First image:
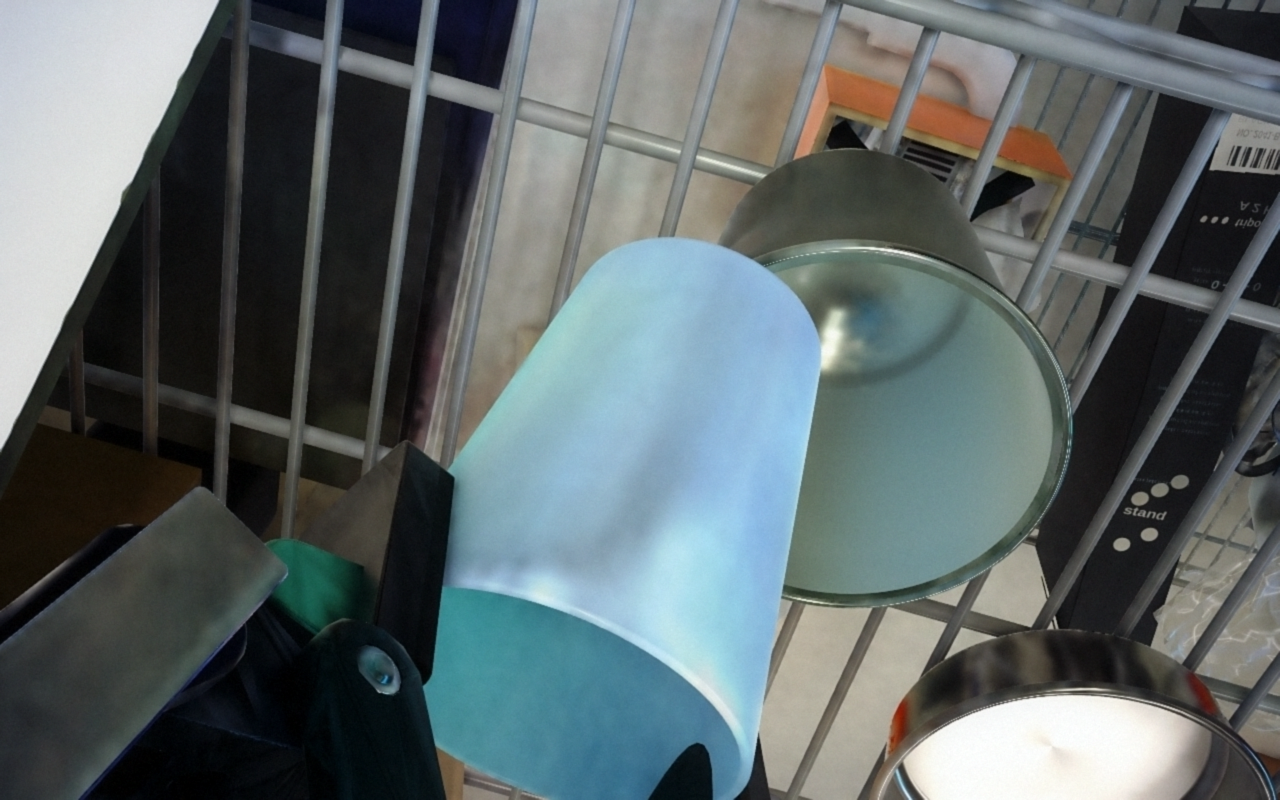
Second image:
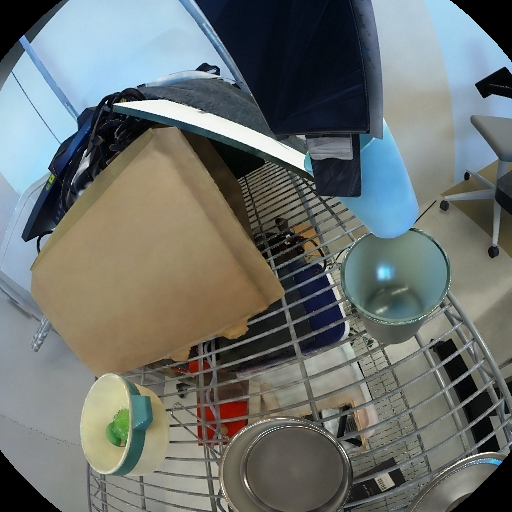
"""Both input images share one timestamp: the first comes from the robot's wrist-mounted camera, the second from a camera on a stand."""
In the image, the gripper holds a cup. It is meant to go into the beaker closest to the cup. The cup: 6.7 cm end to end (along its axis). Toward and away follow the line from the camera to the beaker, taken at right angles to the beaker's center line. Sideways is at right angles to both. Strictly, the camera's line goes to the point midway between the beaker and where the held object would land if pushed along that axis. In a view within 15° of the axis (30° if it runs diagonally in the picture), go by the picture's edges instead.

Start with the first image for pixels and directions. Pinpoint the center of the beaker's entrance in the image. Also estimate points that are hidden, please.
[844, 444]
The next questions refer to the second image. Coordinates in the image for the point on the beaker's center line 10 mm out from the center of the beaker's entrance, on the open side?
[396, 257]
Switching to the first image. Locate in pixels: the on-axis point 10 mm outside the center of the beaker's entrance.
[844, 478]
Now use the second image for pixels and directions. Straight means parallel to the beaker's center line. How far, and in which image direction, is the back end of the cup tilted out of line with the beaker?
17.9° to the left
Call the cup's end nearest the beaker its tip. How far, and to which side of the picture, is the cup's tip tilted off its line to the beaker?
17.9° to the right
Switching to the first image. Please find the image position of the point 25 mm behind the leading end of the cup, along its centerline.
[650, 452]
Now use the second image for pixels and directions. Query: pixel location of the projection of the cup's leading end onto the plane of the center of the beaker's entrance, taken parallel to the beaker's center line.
[393, 226]
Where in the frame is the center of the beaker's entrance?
[396, 267]
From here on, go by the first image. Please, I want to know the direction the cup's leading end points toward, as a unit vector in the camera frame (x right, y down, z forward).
[0.30, -0.72, 0.63]
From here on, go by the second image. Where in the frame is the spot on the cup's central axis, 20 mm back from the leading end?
[382, 195]
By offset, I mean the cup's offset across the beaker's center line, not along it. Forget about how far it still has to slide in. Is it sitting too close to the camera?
No
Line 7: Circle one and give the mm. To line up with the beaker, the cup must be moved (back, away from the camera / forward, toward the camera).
Forward, toward the camera, 35.7 mm
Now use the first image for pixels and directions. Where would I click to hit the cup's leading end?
[698, 333]
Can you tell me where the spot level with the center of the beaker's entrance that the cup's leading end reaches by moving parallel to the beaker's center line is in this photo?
[704, 301]
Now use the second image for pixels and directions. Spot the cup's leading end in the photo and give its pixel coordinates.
[393, 215]
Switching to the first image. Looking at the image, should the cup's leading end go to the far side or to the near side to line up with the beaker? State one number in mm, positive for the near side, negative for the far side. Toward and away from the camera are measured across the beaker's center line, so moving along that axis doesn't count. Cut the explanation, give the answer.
-25.1
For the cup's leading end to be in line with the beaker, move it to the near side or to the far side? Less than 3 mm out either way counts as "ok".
Far side
